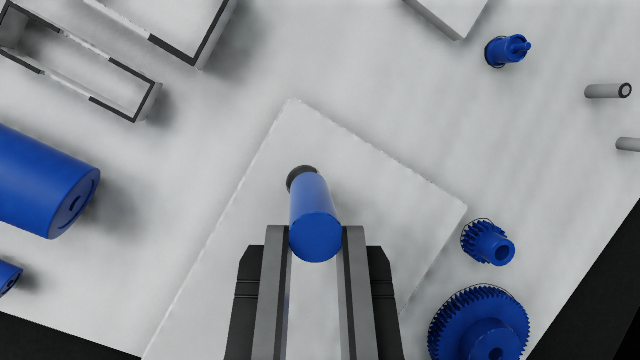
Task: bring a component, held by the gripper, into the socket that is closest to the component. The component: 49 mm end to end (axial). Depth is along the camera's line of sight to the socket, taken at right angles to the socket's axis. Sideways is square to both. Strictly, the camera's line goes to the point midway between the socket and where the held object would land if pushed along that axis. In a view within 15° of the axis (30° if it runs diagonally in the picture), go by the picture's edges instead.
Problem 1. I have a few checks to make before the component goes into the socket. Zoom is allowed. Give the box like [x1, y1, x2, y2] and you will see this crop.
[250, 120, 360, 230]
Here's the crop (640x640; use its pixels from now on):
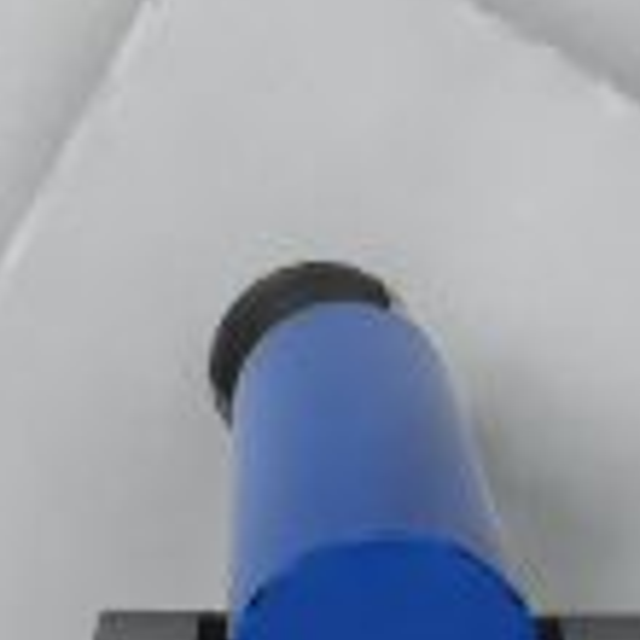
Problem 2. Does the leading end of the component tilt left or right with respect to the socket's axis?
right
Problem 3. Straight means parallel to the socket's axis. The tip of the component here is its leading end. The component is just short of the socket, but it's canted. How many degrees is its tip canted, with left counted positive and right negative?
-6°
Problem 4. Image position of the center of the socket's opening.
(318, 367)
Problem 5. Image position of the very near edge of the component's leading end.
(288, 314)
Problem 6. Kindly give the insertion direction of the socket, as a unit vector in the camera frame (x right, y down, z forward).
[-0.18, -0.22, 0.96]
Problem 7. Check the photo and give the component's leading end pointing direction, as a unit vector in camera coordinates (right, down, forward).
[-0.07, -0.25, 0.96]
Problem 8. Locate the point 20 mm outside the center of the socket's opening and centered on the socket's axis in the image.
(359, 434)
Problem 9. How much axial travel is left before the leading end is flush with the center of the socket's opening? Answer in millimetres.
12 mm
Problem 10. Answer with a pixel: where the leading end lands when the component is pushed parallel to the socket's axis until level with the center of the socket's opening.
(320, 367)
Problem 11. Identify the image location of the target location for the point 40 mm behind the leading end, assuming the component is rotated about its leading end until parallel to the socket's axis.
(457, 591)
